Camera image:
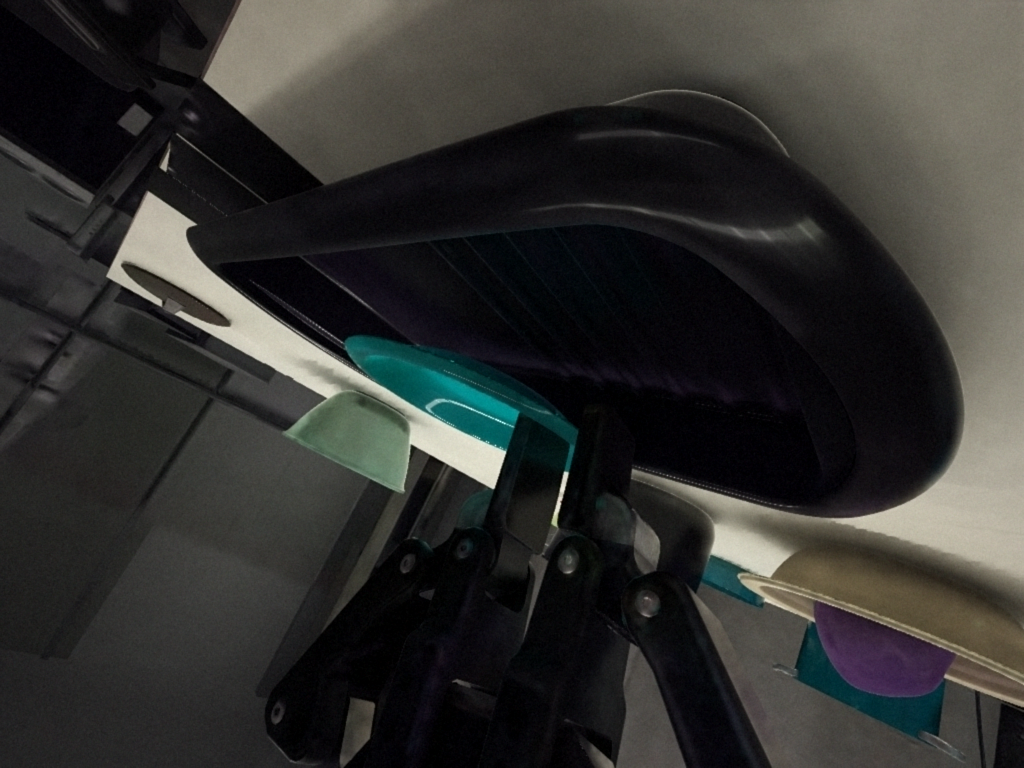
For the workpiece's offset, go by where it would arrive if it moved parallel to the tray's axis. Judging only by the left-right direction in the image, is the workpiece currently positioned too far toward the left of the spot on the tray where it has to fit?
No
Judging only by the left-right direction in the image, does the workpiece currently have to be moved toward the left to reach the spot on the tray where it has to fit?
Yes
